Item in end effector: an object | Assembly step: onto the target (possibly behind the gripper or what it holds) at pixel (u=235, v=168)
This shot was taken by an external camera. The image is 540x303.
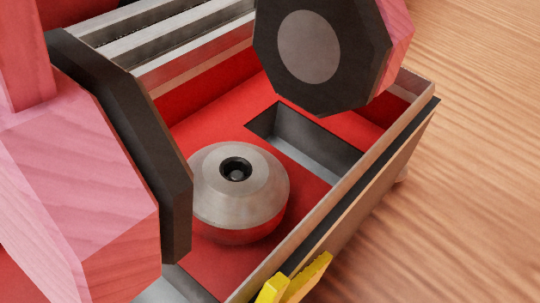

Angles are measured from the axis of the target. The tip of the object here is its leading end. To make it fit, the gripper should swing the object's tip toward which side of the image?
Right
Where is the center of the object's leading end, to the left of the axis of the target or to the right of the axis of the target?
Left
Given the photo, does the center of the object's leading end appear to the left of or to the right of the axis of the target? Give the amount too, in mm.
3.3 mm left
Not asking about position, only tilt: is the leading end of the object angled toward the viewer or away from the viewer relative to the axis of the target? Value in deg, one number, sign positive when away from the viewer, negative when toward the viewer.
-4
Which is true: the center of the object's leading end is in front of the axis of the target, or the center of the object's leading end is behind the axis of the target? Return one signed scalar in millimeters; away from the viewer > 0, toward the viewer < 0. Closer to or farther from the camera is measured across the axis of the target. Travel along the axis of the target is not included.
-10.8
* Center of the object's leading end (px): [226, 153]
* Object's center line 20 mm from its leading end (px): [232, 95]
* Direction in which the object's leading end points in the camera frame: [-0.15, 0.73, 0.67]
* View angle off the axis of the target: 40 degrees
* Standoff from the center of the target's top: 19.0 mm
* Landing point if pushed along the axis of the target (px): [223, 194]
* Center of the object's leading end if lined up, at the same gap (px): [239, 127]
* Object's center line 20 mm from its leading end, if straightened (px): [229, 98]
